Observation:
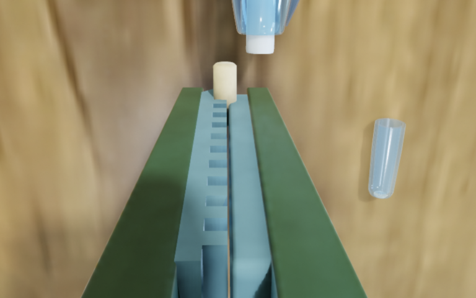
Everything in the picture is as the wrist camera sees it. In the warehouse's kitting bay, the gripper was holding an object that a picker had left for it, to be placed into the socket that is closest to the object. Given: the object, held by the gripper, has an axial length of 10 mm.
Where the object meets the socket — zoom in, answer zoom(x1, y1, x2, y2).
zoom(140, 0, 320, 180)
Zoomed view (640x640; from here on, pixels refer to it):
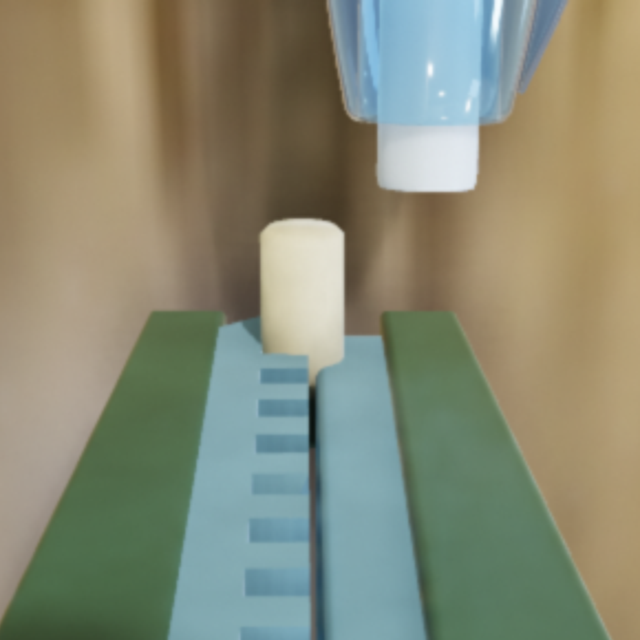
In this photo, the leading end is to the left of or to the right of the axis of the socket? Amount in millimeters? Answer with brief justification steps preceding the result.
Leading end at (301, 227), socket at (426, 186)
Gap along the axis ≈ 1.6 mm
Pushed straight in, it lands at (301, 190)
Its miss has a component of 124.8 px to the left
Scale that way ≈ 23.47 px/mm
Offset = 124.8 / 23.47 = 5.3 mm
Answer: Left, 5.3 mm
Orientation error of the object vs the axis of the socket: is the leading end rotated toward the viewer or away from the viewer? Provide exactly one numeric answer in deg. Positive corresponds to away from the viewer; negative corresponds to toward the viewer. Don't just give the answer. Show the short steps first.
Leading end at (301, 227)
10 mm back along its center line: (303, 447)
If it were straight, that would be at (302, 454)
The difference has a component of 6.4 px away from the viewer
At about 6.09 px/mm, that's 6.4 / 6.09 = 1.1 mm
Its rear end leans asin(1.1 / 10) = 6° that way, so its leading end points toward the viewer
Answer: -6
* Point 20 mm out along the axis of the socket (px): (417, 619)
